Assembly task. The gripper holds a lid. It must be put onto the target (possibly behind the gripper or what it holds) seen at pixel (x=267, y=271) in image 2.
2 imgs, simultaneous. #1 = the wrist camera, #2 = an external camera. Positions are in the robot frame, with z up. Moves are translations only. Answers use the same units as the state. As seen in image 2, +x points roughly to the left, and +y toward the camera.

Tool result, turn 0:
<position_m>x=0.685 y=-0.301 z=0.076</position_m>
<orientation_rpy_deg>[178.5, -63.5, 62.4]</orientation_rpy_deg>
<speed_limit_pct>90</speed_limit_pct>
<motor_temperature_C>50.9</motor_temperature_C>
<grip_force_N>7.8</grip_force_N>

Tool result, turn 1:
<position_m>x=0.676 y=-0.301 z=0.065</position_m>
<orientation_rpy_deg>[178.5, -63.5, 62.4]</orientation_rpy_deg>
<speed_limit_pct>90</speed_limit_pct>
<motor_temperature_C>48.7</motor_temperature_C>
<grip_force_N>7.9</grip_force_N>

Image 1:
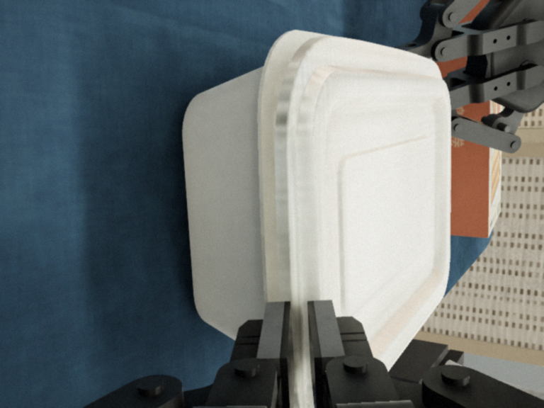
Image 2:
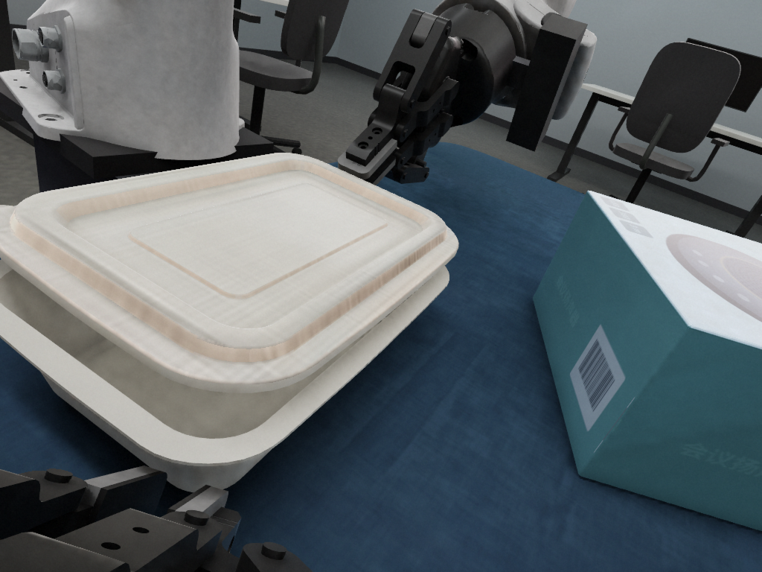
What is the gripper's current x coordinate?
0.676 m
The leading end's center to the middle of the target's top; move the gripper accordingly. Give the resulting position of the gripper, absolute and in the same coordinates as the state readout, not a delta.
x=0.678 y=-0.288 z=0.052
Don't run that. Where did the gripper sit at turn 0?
x=0.685 y=-0.301 z=0.076
